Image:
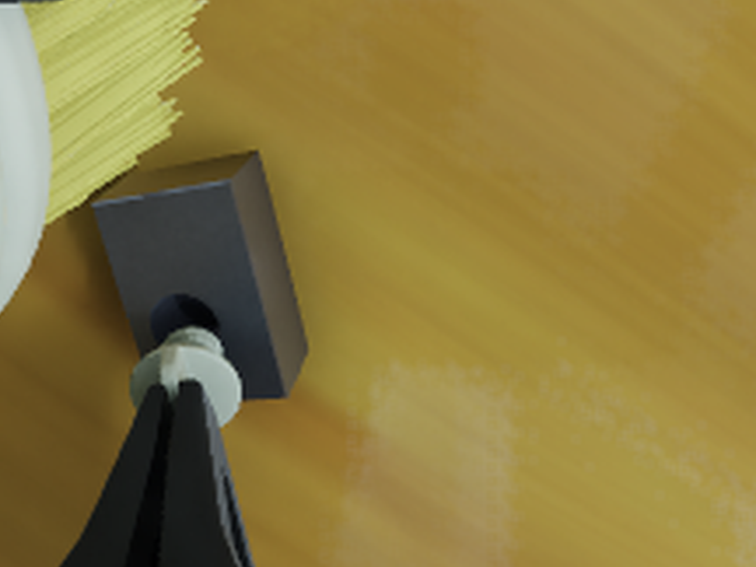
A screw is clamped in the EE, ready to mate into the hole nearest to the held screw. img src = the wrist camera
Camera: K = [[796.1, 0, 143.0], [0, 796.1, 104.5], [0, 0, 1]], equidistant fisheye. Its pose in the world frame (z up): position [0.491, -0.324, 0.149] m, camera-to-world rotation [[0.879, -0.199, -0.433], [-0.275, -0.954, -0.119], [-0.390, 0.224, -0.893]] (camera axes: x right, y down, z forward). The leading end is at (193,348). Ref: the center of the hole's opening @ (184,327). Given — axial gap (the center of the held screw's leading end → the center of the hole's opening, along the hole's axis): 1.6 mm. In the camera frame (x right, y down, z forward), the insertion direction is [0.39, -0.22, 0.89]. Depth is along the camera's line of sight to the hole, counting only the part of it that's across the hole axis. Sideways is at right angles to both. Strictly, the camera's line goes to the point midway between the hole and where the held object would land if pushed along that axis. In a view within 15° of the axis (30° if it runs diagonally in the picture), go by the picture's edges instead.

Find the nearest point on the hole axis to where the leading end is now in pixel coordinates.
(181,331)
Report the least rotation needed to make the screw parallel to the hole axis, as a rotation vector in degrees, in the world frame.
[-5, -14, 0]
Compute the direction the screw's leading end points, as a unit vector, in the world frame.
[-0.24, 0.09, -0.97]
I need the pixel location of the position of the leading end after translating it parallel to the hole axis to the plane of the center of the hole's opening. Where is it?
(196,344)
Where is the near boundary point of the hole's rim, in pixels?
(202,301)
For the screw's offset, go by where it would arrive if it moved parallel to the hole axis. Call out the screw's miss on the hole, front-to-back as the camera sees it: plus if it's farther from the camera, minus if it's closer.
+2 mm
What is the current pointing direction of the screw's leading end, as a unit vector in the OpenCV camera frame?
[0.14, -0.26, 0.96]
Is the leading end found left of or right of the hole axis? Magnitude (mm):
right, 4 mm
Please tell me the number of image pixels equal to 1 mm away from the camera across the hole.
4.1
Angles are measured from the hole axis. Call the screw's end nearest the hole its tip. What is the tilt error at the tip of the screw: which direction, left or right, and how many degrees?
Left, 13°
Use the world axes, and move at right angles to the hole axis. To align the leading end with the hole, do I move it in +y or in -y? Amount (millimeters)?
+y, 4 mm
